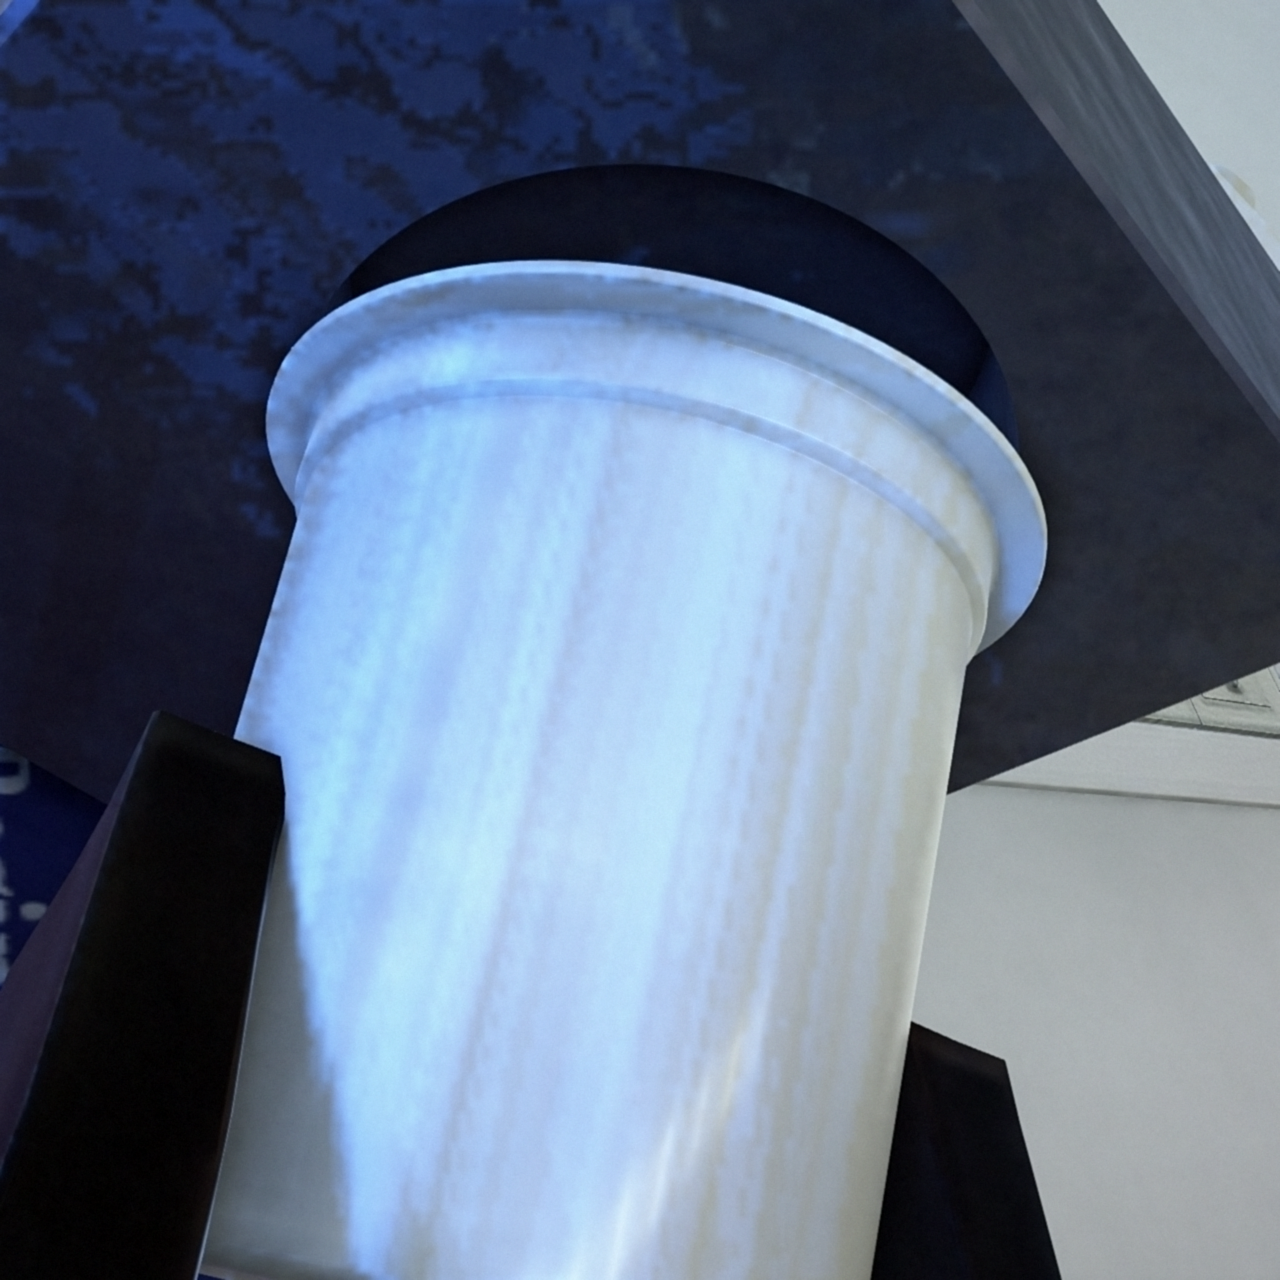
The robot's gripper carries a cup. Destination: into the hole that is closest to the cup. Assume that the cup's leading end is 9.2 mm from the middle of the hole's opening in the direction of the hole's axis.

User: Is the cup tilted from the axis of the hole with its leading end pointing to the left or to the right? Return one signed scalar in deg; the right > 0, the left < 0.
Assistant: 5
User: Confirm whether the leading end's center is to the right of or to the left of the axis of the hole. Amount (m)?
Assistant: 0.000 m
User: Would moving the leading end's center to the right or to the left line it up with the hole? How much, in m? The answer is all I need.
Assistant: 0.000 m
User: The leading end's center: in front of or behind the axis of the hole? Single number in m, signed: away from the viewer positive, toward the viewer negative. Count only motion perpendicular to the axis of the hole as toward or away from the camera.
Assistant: -0.006
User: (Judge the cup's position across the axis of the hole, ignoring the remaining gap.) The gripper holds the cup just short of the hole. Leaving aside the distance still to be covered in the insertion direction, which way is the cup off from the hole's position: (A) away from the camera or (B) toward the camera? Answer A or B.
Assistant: B
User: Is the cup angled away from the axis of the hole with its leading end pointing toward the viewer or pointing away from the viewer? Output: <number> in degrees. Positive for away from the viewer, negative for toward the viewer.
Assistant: -16
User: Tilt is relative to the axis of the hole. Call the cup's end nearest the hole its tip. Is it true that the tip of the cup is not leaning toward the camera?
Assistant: No
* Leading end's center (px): [648, 520]
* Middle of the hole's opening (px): [648, 485]
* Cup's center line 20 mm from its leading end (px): [579, 820]
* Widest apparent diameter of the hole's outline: 728 px
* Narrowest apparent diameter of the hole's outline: 544 px
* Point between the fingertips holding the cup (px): [532, 986]
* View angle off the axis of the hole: 43°
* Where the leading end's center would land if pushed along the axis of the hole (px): [659, 424]
